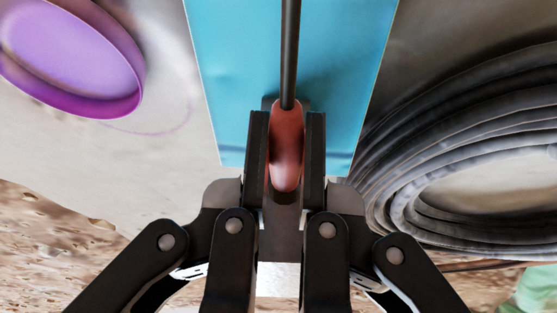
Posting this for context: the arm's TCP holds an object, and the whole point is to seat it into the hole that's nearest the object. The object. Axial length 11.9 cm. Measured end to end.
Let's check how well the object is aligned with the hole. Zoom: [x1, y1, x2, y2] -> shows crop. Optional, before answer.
[200, 100, 340, 240]
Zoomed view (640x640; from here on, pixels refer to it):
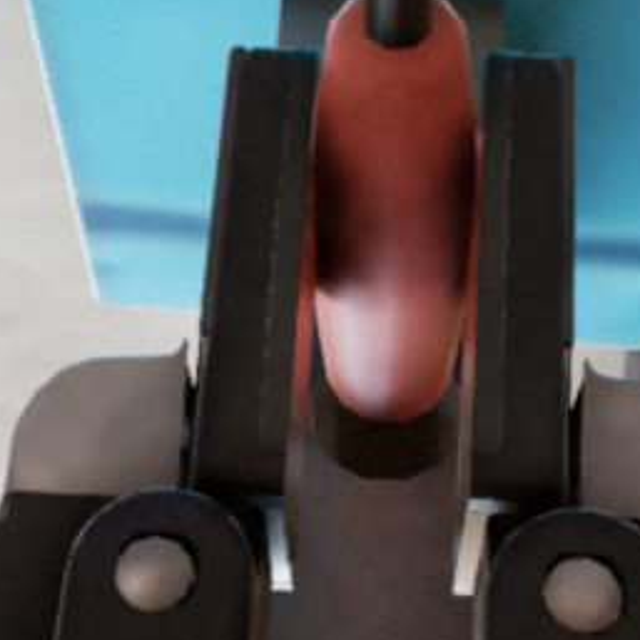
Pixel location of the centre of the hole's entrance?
[387, 409]
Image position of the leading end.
[388, 377]
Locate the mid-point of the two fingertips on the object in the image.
[399, 121]
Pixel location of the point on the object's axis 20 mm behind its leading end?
[392, 262]
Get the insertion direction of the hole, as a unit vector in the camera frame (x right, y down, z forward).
[0.00, 0.55, 0.83]
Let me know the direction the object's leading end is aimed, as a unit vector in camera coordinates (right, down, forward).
[0.00, 0.56, 0.83]
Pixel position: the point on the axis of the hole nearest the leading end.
[387, 399]
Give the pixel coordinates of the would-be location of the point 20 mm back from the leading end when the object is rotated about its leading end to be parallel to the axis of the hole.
[391, 263]
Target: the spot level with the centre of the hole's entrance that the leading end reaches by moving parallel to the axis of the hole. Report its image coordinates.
[388, 387]
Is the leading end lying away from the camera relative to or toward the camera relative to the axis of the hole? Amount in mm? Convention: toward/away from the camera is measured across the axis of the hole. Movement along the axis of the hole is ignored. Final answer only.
2 mm away
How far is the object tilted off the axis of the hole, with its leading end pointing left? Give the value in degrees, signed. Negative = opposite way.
0
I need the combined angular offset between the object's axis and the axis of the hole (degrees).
0
